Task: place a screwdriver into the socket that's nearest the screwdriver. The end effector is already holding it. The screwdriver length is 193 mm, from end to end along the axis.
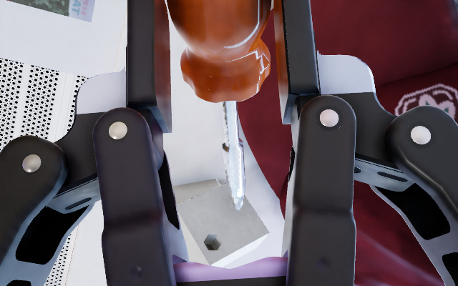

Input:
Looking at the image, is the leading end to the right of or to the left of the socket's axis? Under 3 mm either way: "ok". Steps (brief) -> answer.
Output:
Leading end at x=238, y=208, socket at x=212, y=242
Gap along the axis ≈ 17.0 mm
Pushed straight in, it lands at x=228, y=222
Its miss has a component of 15.9 px to the right
Scale that way ≈ 1.76 px/mm
Offset = 15.9 / 1.76 = 9.0 mm
=> right
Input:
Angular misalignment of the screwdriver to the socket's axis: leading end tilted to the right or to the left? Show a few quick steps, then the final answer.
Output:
Leading end at x=238, y=208
50 mm back along its center line: x=233, y=159
If it were straight, that would be at x=273, y=159
The difference has a component of 37.5 px to the left
At about 2.16 px/mm, that's 37.5 / 2.16 = 17.4 mm
Its rear end leans asin(17.4 / 50) = 20° that way, so its leading end points to the right
=> right
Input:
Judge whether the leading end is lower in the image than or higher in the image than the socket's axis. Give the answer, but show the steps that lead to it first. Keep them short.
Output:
Leading end at x=238, y=208, socket at x=212, y=242
Gap along the axis ≈ 17.0 mm
Pushed straight in, it lands at x=228, y=222
Its miss has a component of 22.4 px toward the top of the picture
Scale that way ≈ 1.69 px/mm
Offset = 22.4 / 1.69 = 13.3 mm
=> higher
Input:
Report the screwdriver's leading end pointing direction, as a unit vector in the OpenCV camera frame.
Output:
[0.06, 0.55, 0.83]
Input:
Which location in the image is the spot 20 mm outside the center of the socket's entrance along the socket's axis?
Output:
x=223, y=227
